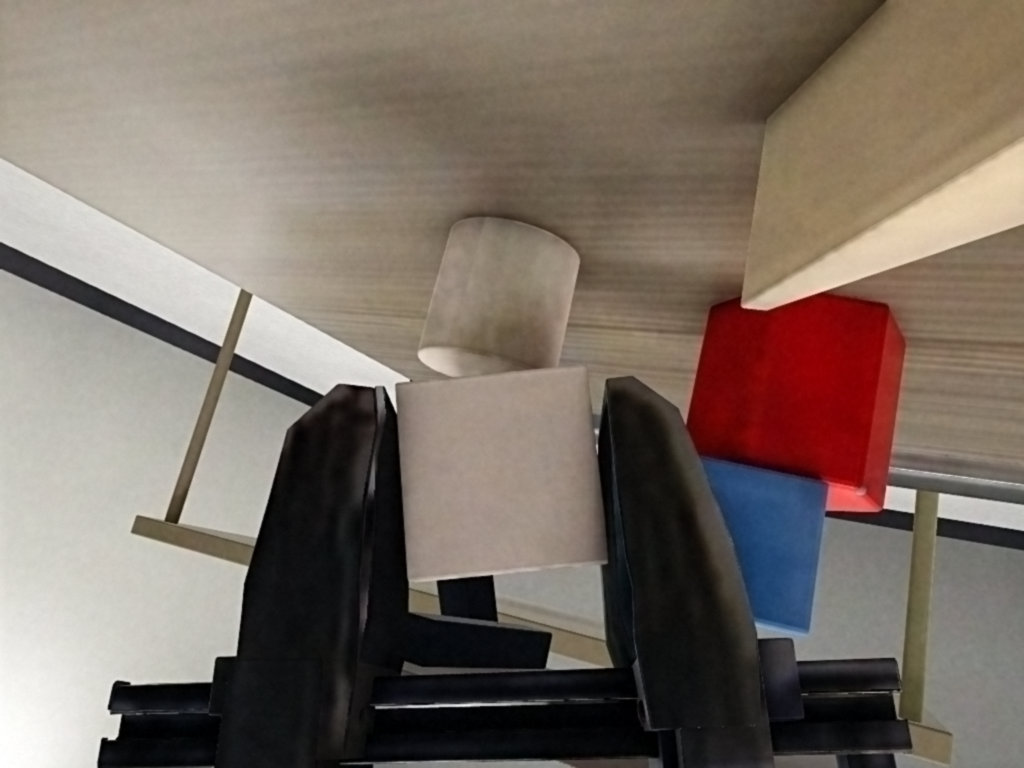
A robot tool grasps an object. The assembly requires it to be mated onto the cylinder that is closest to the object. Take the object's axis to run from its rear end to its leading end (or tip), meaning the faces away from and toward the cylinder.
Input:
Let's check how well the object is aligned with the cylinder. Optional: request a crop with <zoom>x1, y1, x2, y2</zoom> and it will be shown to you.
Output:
<zoom>320, 300, 710, 690</zoom>
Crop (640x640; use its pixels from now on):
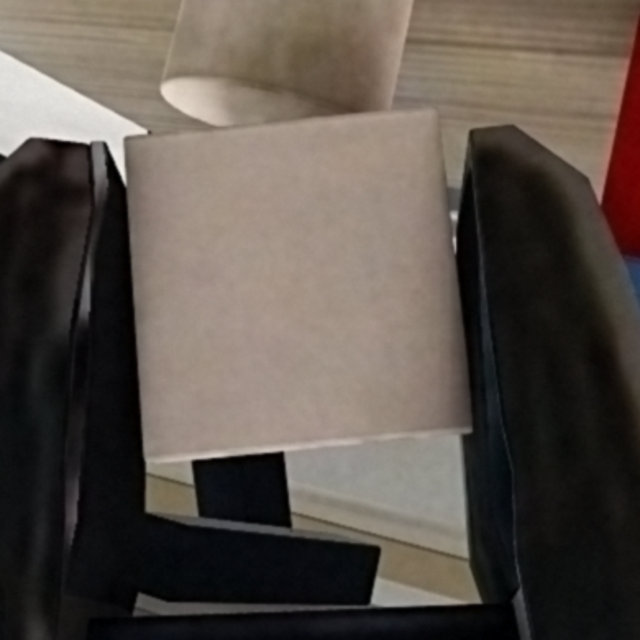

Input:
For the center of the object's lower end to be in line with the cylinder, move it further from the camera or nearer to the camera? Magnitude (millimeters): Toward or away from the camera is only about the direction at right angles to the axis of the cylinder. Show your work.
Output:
Leading end at (295, 183), cylinder at (270, 119)
Gap along the axis ≈ 11.6 mm
Pushed straight on, it lands at (317, 88)
Its miss has a component of 41.1 px nearer to the camera
Scale that way ≈ 2.0 px/mm
Offset = 41.1 / 2.0 = 20.6 mm
Answer: 20.6 mm further

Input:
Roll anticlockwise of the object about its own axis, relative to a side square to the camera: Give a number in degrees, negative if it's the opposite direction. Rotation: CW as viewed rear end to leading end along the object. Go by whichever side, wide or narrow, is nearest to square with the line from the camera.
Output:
1

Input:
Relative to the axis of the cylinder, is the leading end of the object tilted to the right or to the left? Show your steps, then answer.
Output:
Leading end at (295, 183)
20 mm back along its center line: (311, 360)
If it were straight, that would be at (253, 356)
The difference has a component of 57.4 px to the right
At about 9.06 px/mm, that's 57.4 / 9.06 = 6.3 mm
Its rear end leans asin(6.3 / 20) = 18° that way, so its leading end points to the left
Answer: left

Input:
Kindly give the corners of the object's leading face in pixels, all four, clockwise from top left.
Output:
(120, 135), (439, 103), (409, 215), (200, 235)

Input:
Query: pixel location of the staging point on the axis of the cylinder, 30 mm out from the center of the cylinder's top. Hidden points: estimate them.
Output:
(215, 343)

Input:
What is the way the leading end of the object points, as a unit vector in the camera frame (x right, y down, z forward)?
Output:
[-0.09, -0.97, 0.22]

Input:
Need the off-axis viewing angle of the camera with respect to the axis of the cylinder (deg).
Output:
77

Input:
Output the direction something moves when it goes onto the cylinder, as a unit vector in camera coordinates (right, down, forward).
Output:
[0.23, -0.95, 0.23]
